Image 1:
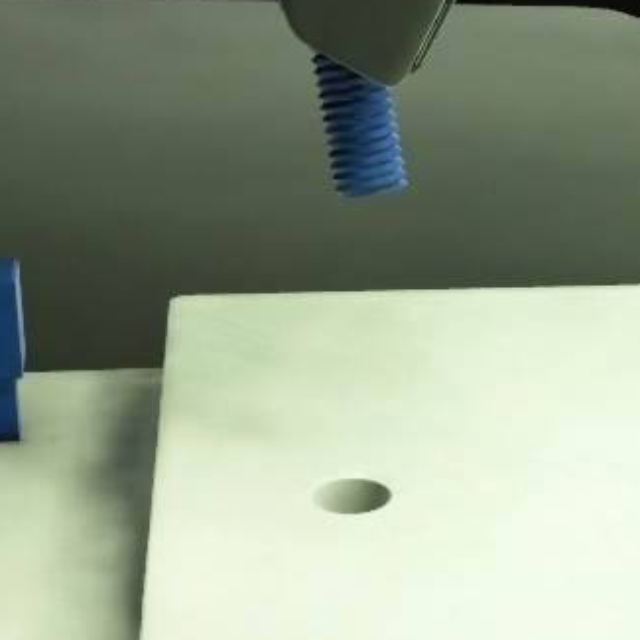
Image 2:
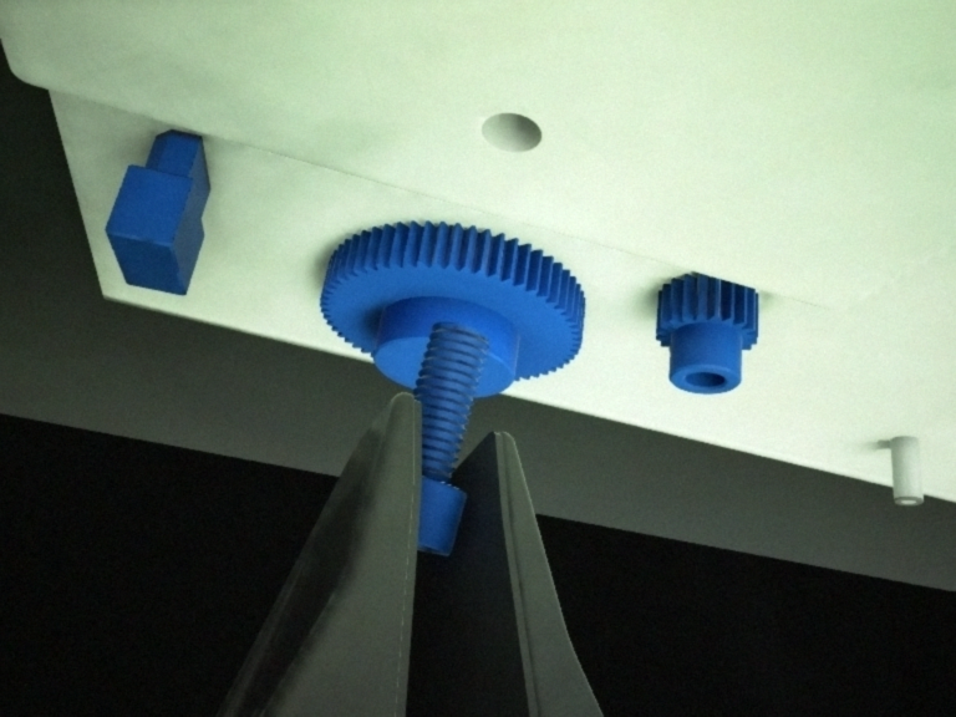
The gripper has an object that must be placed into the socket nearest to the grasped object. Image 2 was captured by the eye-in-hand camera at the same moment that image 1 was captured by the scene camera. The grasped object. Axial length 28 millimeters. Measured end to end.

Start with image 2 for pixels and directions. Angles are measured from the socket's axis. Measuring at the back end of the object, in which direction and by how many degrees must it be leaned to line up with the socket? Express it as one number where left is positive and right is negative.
-7°
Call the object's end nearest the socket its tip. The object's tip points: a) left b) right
b
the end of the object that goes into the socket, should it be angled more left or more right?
left
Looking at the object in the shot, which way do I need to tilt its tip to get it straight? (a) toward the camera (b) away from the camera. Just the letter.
b
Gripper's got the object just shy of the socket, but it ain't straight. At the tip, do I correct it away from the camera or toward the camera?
Away
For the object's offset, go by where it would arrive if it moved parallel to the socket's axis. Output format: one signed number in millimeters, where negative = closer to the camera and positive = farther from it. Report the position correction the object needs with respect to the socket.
3
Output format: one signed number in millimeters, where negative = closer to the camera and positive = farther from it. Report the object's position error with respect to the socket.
-3
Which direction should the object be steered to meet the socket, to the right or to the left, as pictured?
It should be steered to the right.
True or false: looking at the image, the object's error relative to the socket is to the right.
False
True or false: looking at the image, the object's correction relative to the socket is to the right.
True
